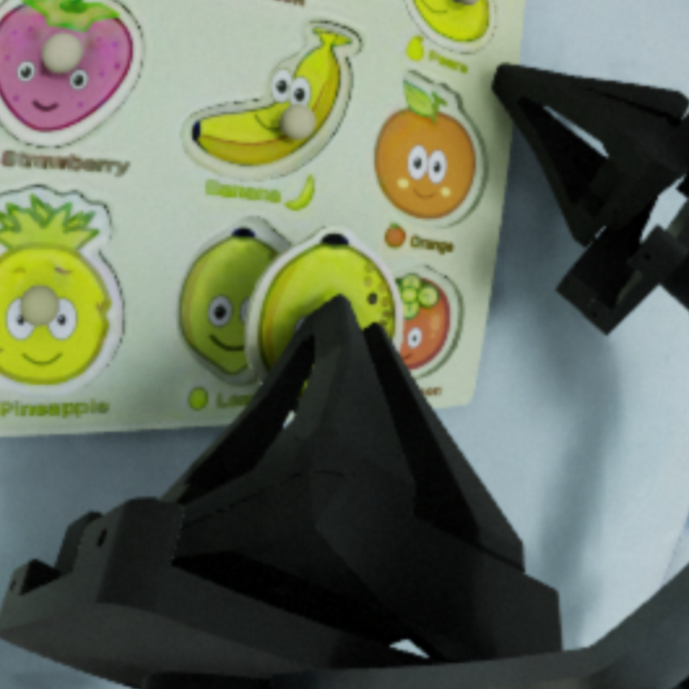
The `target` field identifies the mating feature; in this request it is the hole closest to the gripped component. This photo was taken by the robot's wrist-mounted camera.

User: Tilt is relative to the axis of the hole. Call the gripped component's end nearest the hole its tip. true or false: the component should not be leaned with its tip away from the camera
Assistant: true
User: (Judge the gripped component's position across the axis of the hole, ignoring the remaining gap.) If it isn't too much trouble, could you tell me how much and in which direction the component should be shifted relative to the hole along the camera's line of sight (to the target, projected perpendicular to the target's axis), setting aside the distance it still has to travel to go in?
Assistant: 9 mm toward the camera
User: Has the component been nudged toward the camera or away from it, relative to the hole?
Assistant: Away from it
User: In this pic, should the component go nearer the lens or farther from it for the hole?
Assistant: Nearer
